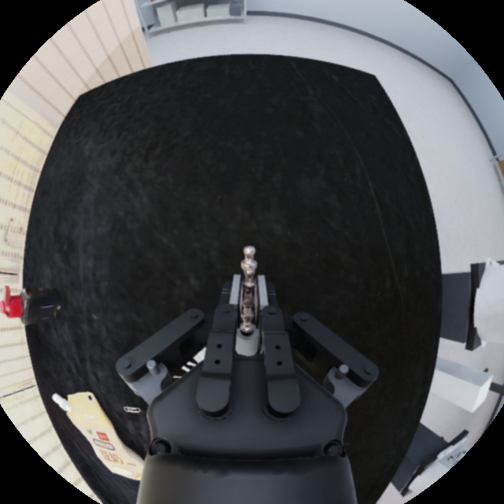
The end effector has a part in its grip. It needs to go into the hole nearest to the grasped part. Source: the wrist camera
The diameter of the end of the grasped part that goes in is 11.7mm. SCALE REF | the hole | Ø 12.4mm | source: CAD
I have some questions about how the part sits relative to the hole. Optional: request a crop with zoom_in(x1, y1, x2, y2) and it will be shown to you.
zoom_in(170, 270, 270, 370)
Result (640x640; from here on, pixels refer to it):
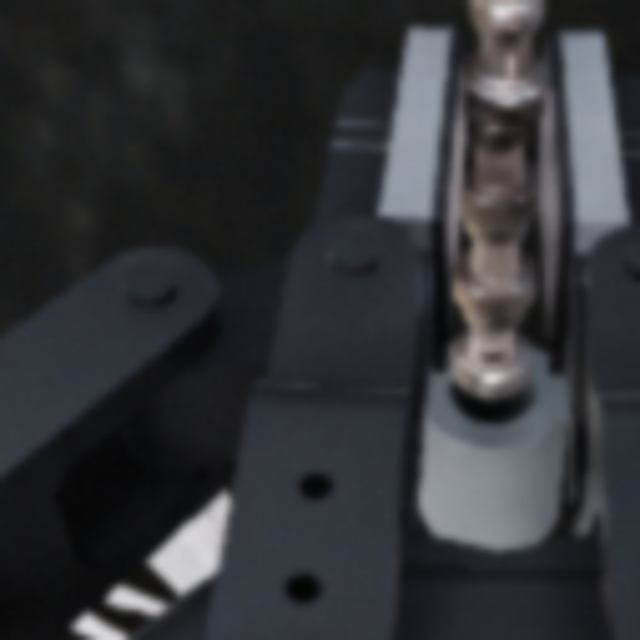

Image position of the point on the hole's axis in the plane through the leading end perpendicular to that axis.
[493, 382]

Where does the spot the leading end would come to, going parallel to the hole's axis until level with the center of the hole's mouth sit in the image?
[490, 382]

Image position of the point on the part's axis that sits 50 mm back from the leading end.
[500, 91]

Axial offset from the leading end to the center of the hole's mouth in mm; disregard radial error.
1.8 mm

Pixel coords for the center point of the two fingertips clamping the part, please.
[503, 128]

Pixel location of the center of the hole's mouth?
[493, 390]

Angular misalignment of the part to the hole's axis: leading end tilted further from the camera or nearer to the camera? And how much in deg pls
Nearer, 1 degree

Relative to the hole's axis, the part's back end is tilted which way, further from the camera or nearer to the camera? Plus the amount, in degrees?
Further, 1 degree

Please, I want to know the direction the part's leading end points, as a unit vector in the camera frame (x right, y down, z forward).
[-0.04, 0.90, 0.43]

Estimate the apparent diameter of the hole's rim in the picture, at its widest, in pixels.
86 px

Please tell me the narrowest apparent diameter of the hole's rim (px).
64 px

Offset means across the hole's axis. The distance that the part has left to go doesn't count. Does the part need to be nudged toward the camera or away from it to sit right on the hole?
Toward it

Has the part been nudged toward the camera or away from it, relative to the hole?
Away from it

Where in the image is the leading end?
[491, 374]
